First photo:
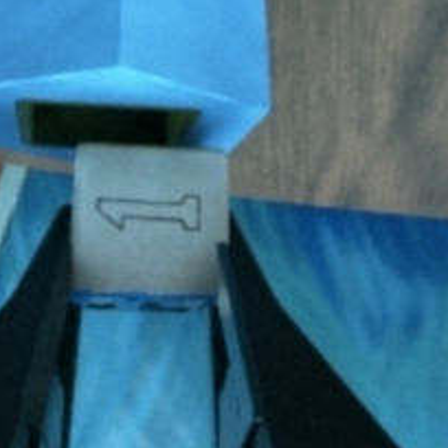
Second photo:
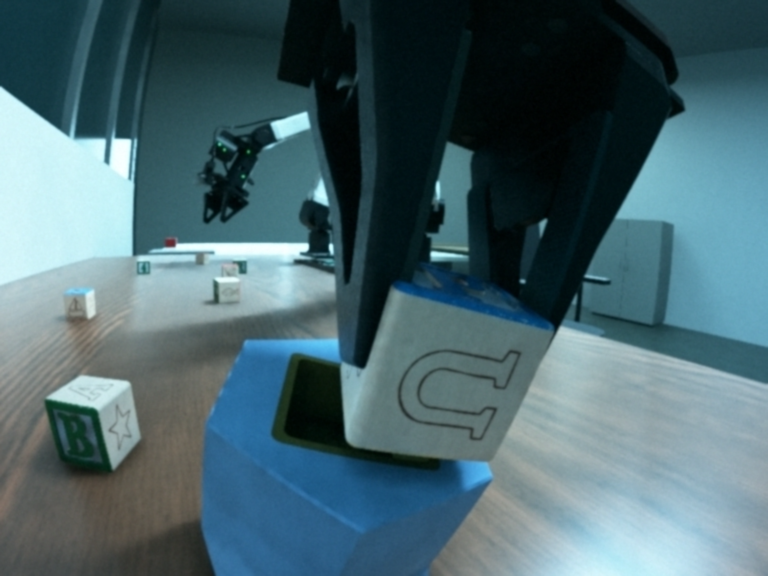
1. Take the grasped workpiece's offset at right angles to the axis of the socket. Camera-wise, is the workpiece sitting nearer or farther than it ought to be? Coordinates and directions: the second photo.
nearer
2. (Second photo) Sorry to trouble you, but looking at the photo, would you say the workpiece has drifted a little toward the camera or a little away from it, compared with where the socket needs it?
toward
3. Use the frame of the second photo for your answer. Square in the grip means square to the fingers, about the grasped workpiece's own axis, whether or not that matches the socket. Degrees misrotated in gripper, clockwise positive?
+5°
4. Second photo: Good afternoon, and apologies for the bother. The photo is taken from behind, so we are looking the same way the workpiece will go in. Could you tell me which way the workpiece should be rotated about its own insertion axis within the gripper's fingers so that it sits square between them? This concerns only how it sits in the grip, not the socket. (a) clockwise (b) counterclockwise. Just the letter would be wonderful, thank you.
b
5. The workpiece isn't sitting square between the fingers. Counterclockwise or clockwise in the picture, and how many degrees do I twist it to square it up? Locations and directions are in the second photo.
Counterclockwise, 5°
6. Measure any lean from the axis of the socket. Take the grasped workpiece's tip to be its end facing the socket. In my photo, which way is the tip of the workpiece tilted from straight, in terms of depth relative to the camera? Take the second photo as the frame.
Toward the camera
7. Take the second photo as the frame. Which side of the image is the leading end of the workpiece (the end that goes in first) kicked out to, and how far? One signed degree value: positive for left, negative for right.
-2°
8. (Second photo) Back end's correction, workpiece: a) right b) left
a
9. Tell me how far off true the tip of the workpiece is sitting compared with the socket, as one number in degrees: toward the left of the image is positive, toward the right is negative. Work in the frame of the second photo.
-2°
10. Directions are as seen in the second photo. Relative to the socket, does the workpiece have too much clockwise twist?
No.
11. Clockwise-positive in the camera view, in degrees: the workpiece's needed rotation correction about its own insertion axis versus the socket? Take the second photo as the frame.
2°
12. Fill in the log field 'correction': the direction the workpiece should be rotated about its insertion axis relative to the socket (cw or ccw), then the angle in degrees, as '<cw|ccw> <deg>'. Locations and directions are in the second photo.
cw 2
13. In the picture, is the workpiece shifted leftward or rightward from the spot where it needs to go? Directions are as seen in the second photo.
It's shifted rightward.
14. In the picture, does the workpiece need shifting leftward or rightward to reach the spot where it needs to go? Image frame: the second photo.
It needs shifting leftward.
